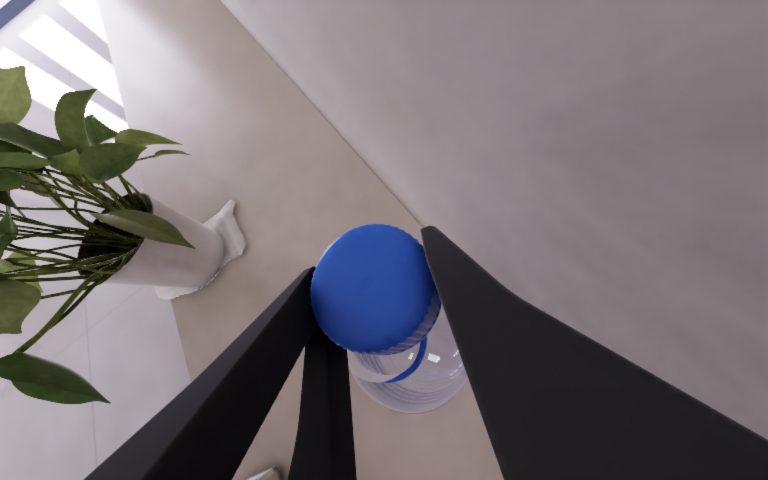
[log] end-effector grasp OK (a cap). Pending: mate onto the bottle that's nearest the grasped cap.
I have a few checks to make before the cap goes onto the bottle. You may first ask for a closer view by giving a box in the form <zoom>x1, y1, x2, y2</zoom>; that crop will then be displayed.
<zoom>320, 210, 560, 450</zoom>
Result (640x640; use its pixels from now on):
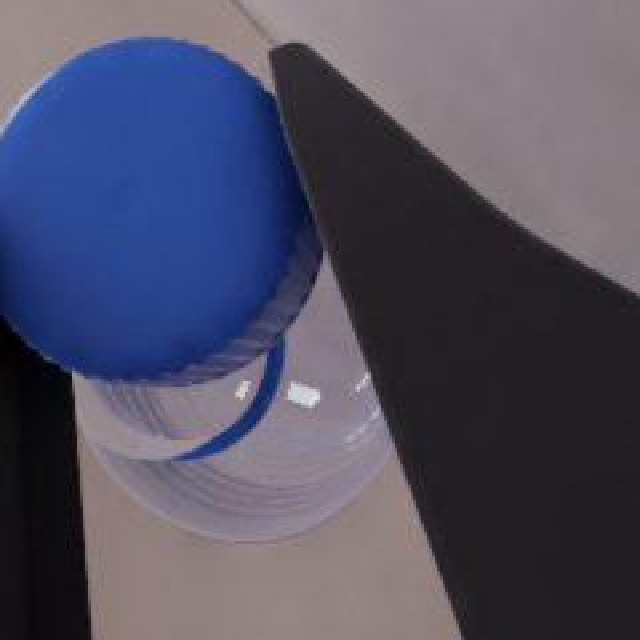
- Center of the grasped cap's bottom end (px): (171, 220)
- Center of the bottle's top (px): (148, 340)
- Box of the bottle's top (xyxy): [51, 232, 253, 459]
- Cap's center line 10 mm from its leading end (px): (136, 197)
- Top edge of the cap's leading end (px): (197, 78)
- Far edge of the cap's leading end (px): (38, 201)
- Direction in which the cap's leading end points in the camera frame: [0.30, 0.37, 0.88]
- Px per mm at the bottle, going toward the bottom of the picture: 8.8
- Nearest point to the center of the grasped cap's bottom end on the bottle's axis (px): (85, 344)
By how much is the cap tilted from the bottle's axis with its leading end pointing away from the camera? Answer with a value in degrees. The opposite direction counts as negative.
-2
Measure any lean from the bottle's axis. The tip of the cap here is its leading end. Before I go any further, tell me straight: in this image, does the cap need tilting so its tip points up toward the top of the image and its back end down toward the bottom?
Yes
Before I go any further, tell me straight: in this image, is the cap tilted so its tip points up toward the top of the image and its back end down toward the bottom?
No
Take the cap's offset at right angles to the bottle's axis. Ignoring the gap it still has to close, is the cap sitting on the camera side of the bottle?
Yes
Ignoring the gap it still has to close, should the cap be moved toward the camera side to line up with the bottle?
No
